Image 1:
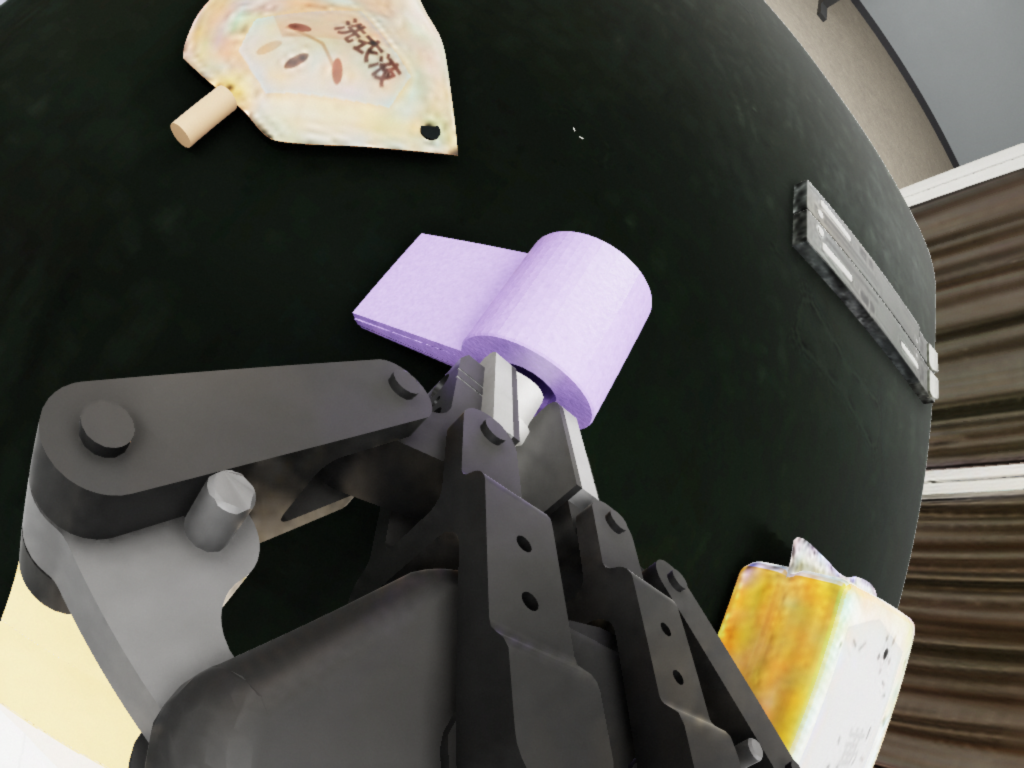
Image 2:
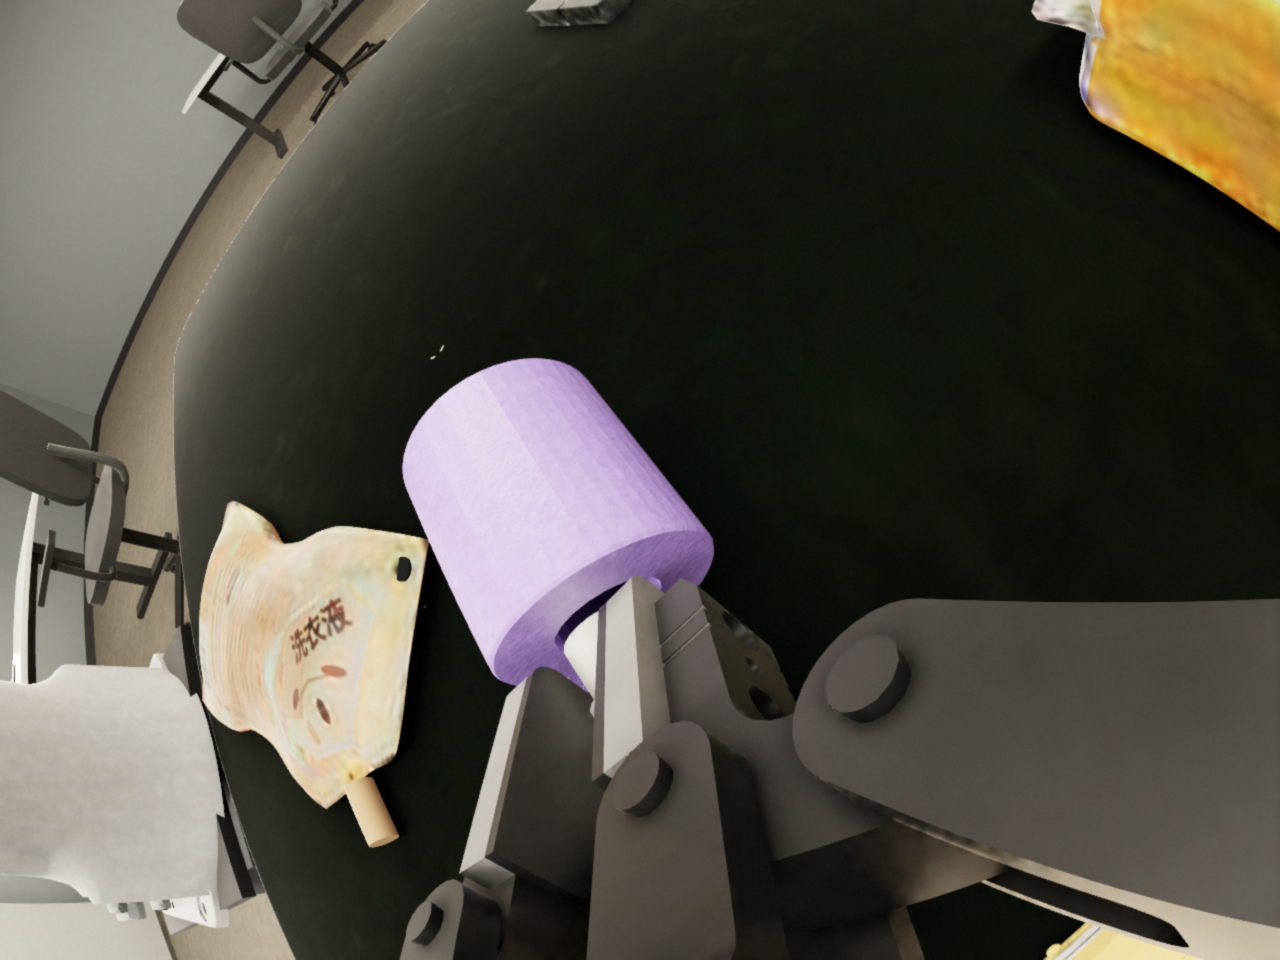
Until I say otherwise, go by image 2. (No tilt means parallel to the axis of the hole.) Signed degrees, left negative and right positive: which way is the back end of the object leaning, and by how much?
+2°
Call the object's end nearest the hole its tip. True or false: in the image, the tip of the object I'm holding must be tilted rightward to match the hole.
True
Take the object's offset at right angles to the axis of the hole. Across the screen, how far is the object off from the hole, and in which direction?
1.7 mm to the left
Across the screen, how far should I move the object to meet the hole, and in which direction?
1.7 mm to the right
